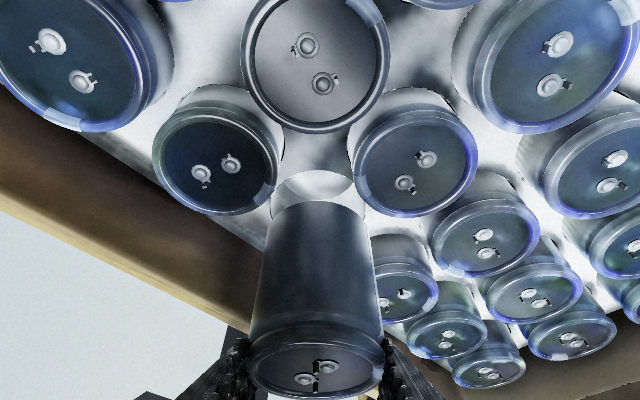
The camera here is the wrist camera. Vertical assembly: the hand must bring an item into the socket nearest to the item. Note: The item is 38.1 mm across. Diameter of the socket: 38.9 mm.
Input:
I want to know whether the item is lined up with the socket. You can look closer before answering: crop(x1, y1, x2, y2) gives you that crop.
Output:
crop(110, 30, 480, 400)
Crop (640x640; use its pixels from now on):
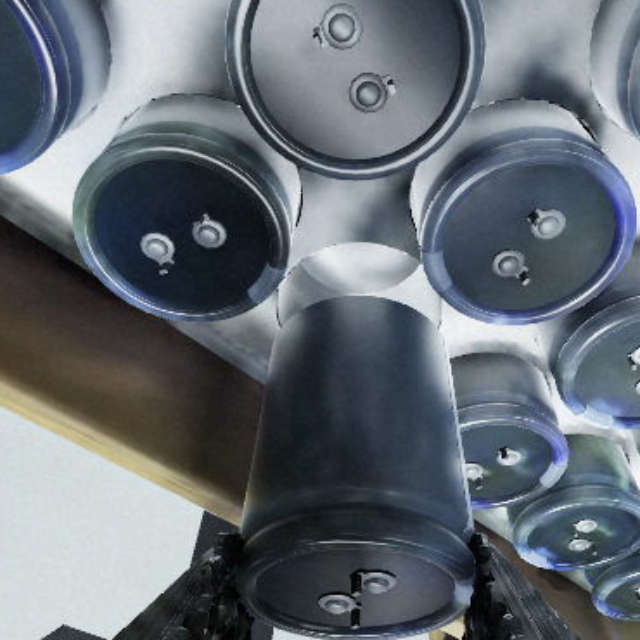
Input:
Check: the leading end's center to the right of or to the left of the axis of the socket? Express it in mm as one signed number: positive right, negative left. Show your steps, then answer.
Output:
Leading end at [360, 357], socket at [359, 313]
Gap along the axis ≈ 14.9 mm
Pushed straight in, it lands at [360, 314]
Its miss has a component of 0.8 px right
Scale that way ≈ 4.16 px/mm
Offset = 0.8 / 4.16 = 0.2 mm
So: 0.2
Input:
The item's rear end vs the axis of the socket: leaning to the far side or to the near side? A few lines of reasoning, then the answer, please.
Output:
Leading end at [360, 357]
50 mm back along its center line: [356, 599]
If it were straight, that would be at [357, 589]
The difference has a component of 10.2 px to the far side
At about 3.18 px/mm, that's 10.2 / 3.18 = 3.2 mm
Its rear end leans asin(3.2 / 50) = 4° that way, so its leading end points to the near side
So: far side
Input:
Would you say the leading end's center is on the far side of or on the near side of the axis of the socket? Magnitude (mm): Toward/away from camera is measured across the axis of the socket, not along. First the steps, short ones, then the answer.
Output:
Leading end at [360, 357], socket at [359, 313]
Gap along the axis ≈ 14.9 mm
Pushed straight in, it lands at [360, 314]
Its miss has a component of 1.2 px to the far side
Scale that way ≈ 3.24 px/mm
Offset = 1.2 / 3.24 = 0.4 mm
So: 0.4 mm to the far side
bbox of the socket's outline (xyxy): [277, 244, 441, 372]
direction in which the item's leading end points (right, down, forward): [0.01, -0.65, 0.76]
